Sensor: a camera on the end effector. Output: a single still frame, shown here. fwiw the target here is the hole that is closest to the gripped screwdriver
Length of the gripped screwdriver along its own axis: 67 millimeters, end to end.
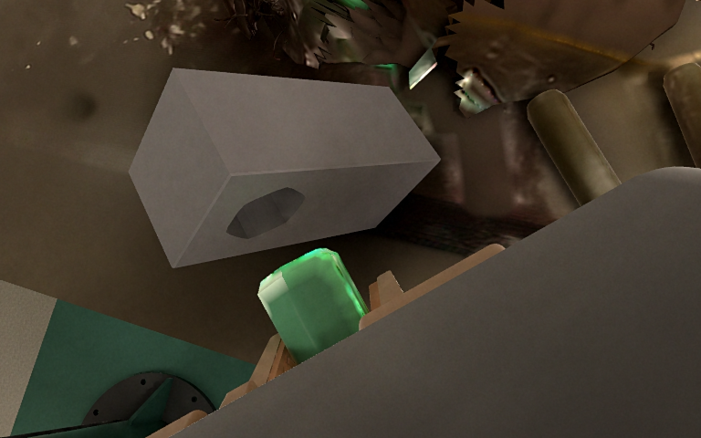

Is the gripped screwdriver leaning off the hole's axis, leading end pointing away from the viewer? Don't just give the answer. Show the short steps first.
Leading end at (292, 262)
20 mm back along its center line: (327, 327)
If it were straight, that would be at (327, 325)
The difference has a component of 2.9 px away from the viewer
At about 0.74 px/mm, that's 2.9 / 0.74 = 3.9 mm
Its tail end leans asin(3.9 / 20) = 11° that way, so its leading end points toward the viewer
So: No
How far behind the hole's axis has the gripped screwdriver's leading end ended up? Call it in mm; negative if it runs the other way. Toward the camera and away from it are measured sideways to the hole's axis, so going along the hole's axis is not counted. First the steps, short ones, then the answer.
Leading end at (292, 262), hole at (266, 214)
Gap along the axis ≈ 18.4 mm
Pushed straight in, it lands at (263, 209)
Its miss has a component of 6.2 px toward the viewer
Scale that way ≈ 1.47 px/mm
Offset = 6.2 / 1.47 = 4.2 mm
So: -4.2
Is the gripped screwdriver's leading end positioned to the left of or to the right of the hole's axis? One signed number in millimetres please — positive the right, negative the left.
-0.1
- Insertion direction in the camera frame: [-0.49, -0.80, 0.34]
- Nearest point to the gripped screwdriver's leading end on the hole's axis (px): (295, 266)
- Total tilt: 11 deg
